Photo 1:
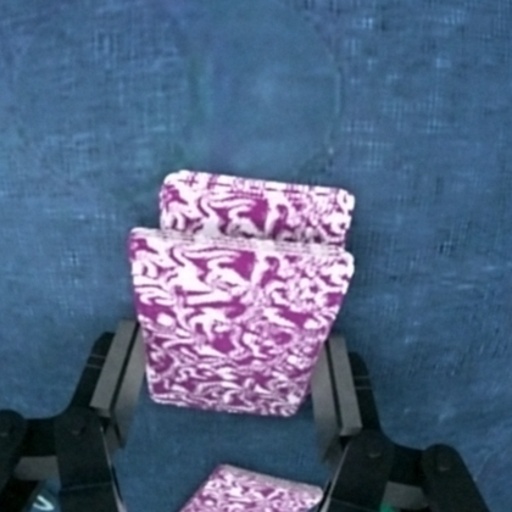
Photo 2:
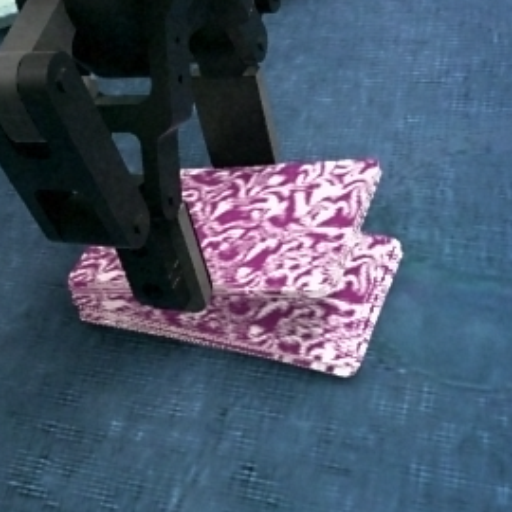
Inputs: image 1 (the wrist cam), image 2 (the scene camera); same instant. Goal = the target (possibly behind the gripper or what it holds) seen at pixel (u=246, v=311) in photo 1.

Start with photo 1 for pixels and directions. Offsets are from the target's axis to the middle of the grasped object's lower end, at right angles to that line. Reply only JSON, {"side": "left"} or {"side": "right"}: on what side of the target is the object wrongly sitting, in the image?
{"side": "left"}
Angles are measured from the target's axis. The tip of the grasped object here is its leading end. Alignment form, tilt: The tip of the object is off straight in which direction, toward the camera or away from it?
The tip is off straight by 14.7° toward the camera.
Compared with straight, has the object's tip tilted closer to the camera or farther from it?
Closer to the camera.
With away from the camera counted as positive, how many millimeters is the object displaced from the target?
4.1 mm
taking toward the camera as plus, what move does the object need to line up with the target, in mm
+4.1 mm
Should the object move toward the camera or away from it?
toward
